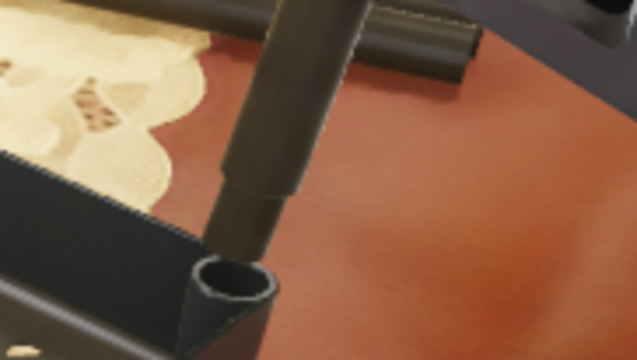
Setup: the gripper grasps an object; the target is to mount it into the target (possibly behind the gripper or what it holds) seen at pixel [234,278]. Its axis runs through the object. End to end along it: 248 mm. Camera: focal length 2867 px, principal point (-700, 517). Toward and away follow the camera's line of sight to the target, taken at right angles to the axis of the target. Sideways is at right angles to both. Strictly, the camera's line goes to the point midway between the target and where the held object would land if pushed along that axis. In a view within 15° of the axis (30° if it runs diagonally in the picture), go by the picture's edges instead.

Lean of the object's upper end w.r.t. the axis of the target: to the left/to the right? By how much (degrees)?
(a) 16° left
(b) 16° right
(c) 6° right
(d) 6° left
c
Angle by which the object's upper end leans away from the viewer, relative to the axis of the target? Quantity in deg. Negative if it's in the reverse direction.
4
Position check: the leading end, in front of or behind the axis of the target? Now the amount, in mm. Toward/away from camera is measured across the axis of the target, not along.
2.0 mm in front
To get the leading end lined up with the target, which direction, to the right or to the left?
right
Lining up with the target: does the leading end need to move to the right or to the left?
right
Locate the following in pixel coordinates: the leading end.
(233, 248)
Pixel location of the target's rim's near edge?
(229, 295)
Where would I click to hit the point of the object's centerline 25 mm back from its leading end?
(271, 144)
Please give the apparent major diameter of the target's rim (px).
68
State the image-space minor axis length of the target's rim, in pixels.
35
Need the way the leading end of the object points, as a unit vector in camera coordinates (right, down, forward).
[-0.12, 0.79, 0.60]
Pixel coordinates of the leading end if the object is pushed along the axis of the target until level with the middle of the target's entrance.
(224, 281)
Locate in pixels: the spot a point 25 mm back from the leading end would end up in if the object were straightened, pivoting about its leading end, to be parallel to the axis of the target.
(258, 145)
